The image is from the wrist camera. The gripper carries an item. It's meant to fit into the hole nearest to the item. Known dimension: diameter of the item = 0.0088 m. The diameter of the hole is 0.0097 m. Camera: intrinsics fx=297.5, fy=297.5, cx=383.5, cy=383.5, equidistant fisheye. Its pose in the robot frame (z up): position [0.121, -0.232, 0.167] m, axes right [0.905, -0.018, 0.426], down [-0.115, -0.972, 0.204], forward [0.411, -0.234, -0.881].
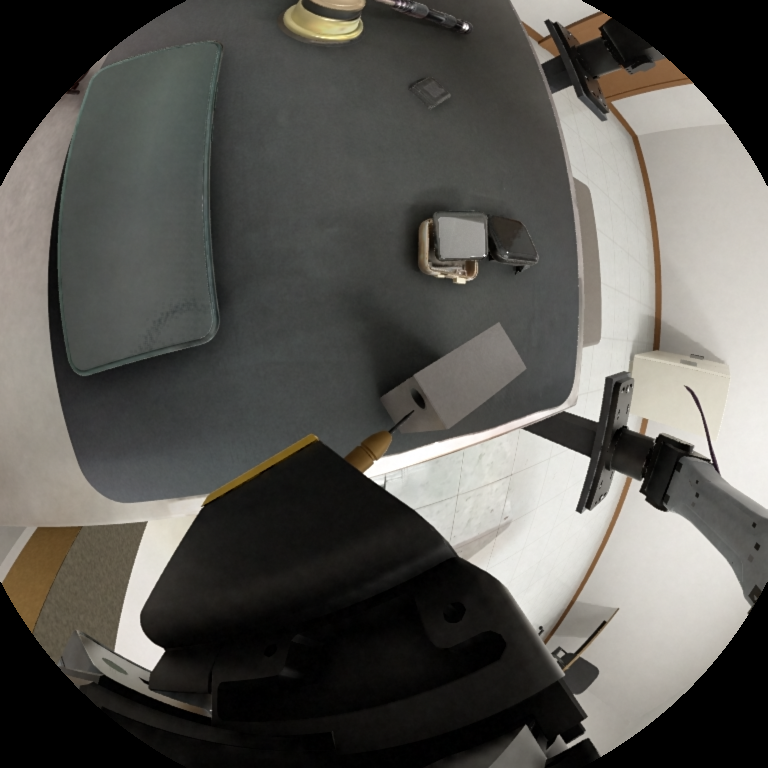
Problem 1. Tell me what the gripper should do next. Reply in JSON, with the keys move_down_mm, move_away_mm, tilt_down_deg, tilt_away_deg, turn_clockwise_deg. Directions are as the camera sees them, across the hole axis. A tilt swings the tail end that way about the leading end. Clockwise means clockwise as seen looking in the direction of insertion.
{"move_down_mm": -3.1, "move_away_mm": 2.5, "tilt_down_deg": -9, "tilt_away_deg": 5, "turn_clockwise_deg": 0}

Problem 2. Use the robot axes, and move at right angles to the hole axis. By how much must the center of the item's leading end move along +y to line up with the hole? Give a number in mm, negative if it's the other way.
1.3

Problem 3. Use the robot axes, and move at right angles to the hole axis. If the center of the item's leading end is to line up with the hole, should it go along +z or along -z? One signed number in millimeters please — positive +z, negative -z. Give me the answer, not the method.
-3.8

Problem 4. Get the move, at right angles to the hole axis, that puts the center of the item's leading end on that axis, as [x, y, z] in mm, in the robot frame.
[-0.6, 1.3, -3.8]

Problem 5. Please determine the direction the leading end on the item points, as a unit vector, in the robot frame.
[0.87, 0.48, -0.15]

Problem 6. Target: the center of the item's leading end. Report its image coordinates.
(414, 410)

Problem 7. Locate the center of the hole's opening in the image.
(417, 398)

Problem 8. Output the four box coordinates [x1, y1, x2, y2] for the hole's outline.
[410, 387, 425, 408]

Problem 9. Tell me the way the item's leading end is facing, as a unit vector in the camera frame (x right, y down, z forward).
[0.71, -0.59, 0.38]

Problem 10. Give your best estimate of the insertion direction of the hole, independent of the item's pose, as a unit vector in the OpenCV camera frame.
[0.82, -0.49, 0.28]

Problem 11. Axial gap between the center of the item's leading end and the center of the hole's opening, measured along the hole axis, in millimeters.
4.9 mm

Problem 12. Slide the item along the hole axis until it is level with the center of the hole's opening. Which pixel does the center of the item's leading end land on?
(424, 403)

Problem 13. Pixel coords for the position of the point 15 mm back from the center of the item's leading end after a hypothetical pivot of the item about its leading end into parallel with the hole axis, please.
(381, 431)
